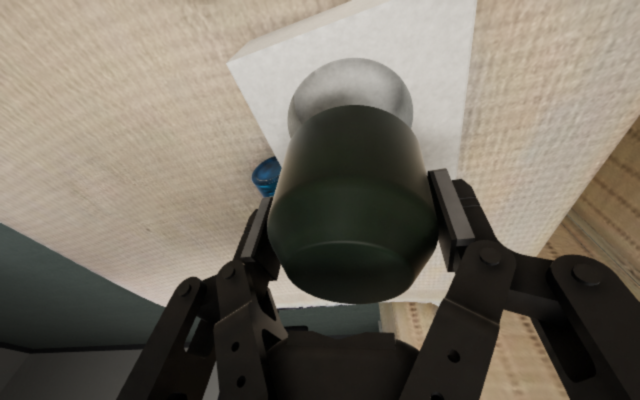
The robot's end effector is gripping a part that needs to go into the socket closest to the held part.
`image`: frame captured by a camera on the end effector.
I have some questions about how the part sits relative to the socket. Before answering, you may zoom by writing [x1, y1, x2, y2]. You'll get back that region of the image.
[120, 0, 460, 340]
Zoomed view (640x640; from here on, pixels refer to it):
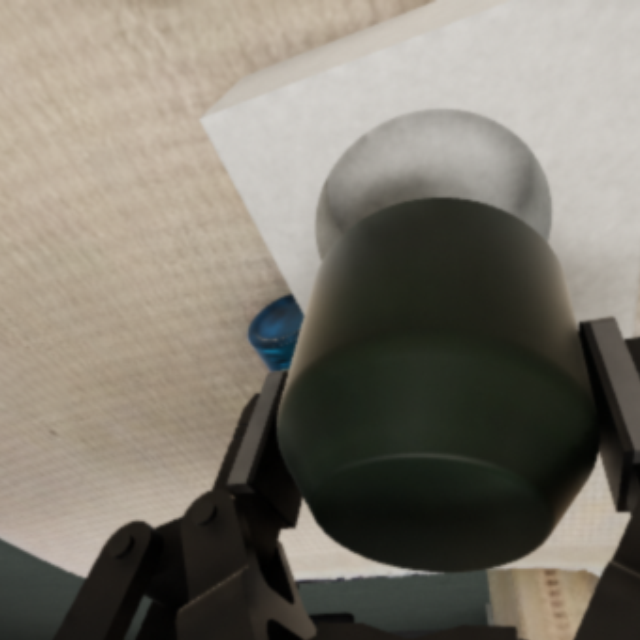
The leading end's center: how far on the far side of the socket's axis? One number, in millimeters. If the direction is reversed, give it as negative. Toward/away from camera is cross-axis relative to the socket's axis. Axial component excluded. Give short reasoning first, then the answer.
Leading end at [434, 321], socket at [430, 239]
Gap along the axis ≈ 30.0 mm
Pushed straight in, it lands at [430, 268]
Its miss has a component of 28.2 px away from the camera
Scale that way ≈ 2.6 px/mm
Offset = 28.2 / 2.6 = 10.8 mm
=> 10.8
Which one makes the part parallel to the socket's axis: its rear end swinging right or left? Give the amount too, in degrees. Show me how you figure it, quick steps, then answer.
Leading end at [434, 321]
50 mm back along its center line: [430, 457]
If it were straight, that would be at [445, 460]
The difference has a component of 15.5 px left
At about 4.46 px/mm, that's 15.5 / 4.46 = 3.5 mm
Its rear end leans asin(3.5 / 50) = 4° that way, so its leading end points right
=> right, 4 degrees
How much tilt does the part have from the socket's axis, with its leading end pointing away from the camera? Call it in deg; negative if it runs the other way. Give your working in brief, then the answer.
If it were straight, the part would be seen about 39° from end-on
It's seen about 38° from end-on
Its rear end leans 39 - 38 = 1° toward the camera, so its leading end points away from the camera
=> 1
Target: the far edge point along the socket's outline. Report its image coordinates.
[438, 328]
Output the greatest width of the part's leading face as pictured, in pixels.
257 px
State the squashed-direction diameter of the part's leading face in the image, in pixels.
206 px
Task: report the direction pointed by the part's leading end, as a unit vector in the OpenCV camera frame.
[0.11, -0.70, 0.70]
